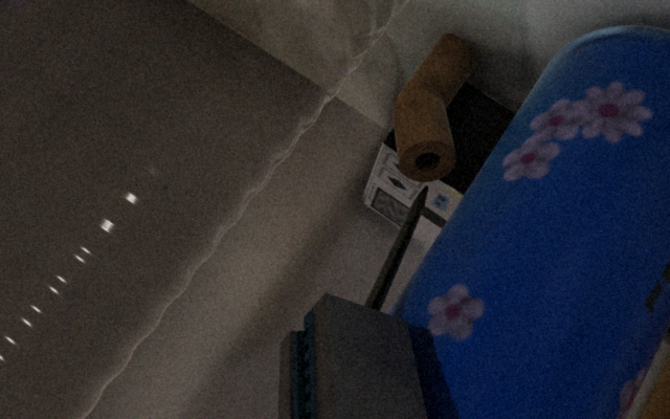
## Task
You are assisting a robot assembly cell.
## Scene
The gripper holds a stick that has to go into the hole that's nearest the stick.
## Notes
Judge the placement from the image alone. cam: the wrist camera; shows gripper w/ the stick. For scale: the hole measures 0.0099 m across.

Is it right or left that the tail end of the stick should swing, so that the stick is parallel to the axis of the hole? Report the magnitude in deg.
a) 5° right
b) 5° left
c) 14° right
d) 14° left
c

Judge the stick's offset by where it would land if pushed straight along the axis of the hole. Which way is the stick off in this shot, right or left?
It's off to the left.

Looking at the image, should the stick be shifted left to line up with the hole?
No

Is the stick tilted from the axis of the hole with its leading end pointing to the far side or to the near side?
far side

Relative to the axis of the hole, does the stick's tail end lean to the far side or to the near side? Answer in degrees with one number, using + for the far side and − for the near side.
-24

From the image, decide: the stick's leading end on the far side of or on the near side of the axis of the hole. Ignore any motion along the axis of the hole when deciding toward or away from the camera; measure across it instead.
far side

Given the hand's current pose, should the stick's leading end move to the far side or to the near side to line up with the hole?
near side
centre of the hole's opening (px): [427, 162]
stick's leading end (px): [426, 186]
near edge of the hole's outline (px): [426, 152]
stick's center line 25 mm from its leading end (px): [413, 216]
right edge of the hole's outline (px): [440, 159]
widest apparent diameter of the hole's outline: 26 px
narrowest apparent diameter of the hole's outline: 19 px
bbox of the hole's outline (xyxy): [414, 152, 440, 171]
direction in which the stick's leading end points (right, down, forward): [0.32, -0.45, 0.84]
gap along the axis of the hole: 7.3 mm
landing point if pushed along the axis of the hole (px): [424, 173]
